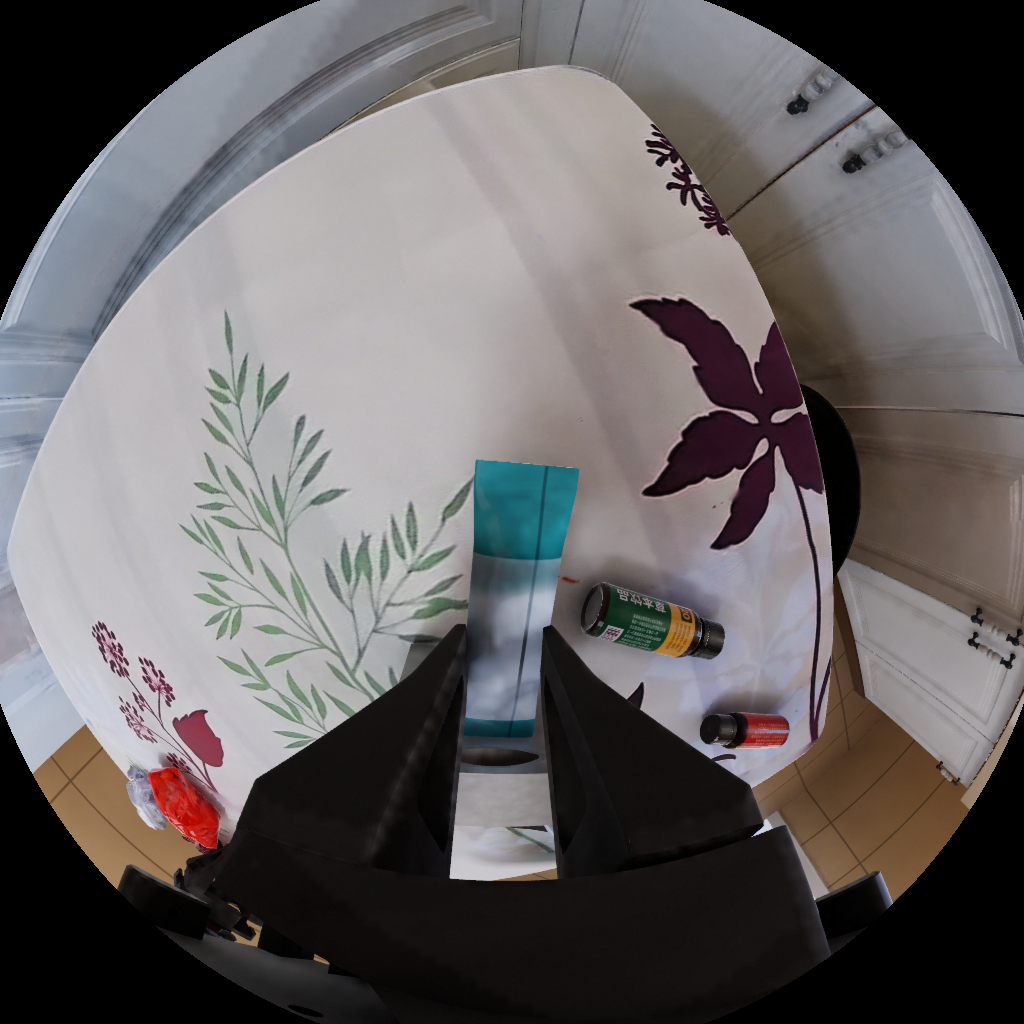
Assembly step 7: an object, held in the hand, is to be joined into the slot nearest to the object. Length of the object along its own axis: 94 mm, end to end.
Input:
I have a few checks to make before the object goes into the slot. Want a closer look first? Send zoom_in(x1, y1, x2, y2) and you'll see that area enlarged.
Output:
zoom_in(300, 410, 700, 810)
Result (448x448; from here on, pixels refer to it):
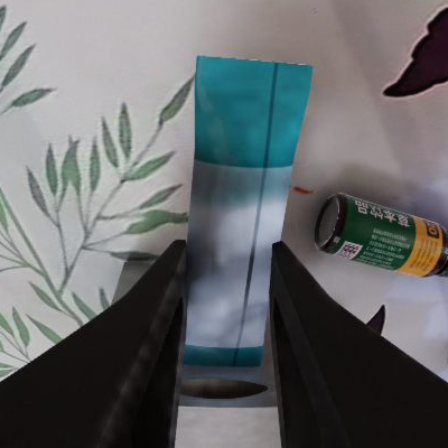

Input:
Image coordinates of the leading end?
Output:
x=219, y=365

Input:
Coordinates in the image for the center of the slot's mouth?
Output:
x=216, y=388

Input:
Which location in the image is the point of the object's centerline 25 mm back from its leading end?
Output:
x=226, y=309

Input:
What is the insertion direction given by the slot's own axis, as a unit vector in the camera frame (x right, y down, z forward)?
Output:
[-0.08, 0.98, 0.20]

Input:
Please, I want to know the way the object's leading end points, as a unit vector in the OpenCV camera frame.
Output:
[-0.10, 0.96, 0.27]

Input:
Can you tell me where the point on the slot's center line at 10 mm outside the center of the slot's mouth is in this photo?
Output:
x=218, y=366

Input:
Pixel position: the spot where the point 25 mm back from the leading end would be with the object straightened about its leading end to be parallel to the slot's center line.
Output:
x=224, y=305

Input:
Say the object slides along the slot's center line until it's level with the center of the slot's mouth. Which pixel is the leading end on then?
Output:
x=219, y=367

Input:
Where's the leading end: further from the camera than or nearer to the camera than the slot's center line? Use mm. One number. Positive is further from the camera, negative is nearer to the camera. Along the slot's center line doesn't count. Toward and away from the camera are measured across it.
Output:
10

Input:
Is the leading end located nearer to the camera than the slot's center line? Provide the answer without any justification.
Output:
No

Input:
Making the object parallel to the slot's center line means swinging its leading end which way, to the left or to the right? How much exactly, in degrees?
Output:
1° right

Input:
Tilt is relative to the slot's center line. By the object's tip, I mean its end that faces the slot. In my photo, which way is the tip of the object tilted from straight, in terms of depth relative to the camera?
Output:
Away from the camera

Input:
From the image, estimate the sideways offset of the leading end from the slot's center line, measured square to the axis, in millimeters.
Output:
10
